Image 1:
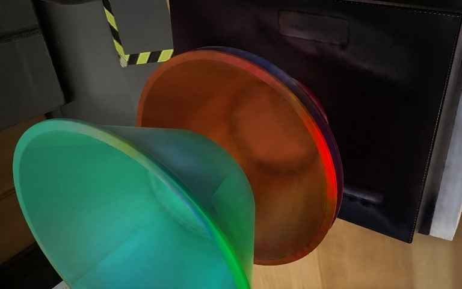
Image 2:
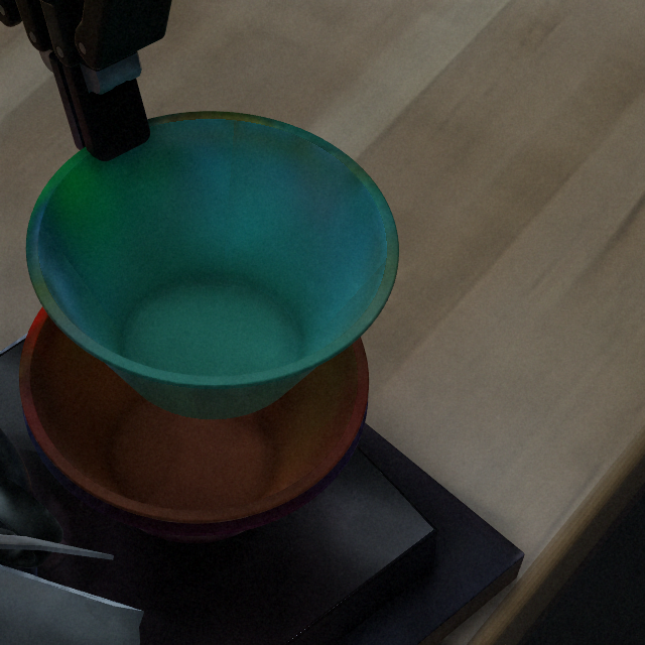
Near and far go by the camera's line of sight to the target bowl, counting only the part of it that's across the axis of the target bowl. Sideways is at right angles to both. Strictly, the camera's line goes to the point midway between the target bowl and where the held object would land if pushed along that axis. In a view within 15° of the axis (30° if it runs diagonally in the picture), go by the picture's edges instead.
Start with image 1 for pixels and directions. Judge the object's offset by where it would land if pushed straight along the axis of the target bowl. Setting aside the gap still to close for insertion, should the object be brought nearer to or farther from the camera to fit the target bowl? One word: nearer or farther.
nearer

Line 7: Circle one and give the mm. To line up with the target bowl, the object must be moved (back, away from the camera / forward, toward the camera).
Forward, toward the camera, 5.4 mm

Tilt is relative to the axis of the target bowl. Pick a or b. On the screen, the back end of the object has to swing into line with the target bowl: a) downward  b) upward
b

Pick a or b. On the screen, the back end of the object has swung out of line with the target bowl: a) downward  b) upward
a

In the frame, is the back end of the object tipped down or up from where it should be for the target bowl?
down
